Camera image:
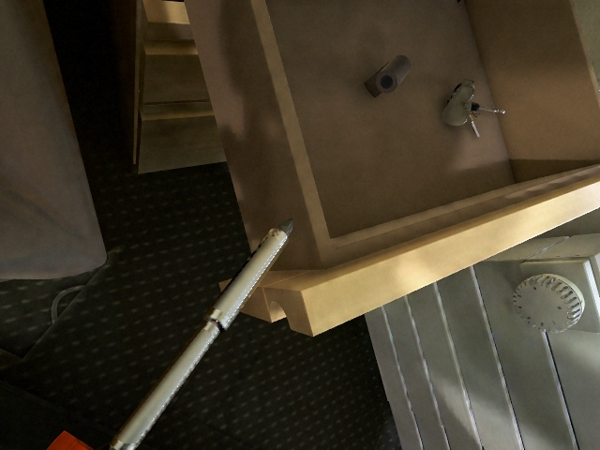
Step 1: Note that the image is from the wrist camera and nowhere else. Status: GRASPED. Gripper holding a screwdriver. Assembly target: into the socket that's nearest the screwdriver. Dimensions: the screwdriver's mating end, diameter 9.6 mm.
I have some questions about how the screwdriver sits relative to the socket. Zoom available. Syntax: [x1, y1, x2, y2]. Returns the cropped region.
[250, 40, 520, 310]
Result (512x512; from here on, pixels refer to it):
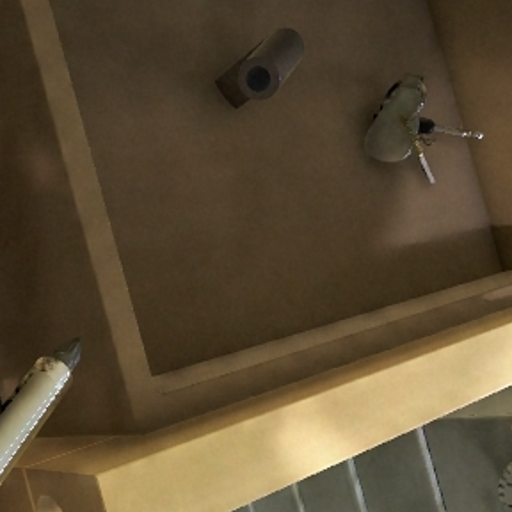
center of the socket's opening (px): x=258, y=79
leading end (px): x=80, y=338
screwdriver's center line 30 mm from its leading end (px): x=15, y=424
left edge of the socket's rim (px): x=246, y=76
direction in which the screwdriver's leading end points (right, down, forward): [0.44, -0.62, 0.65]
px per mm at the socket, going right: 2.5
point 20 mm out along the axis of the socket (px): x=240, y=99
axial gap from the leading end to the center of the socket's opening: 160.5 mm
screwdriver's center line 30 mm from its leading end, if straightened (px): x=10, y=426
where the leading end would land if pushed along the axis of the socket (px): x=284, y=79
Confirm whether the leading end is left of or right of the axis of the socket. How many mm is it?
right, 10.2 mm
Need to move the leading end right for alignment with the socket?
no
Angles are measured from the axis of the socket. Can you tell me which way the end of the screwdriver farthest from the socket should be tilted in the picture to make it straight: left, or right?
Left
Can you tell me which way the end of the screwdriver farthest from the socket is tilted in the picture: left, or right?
Right
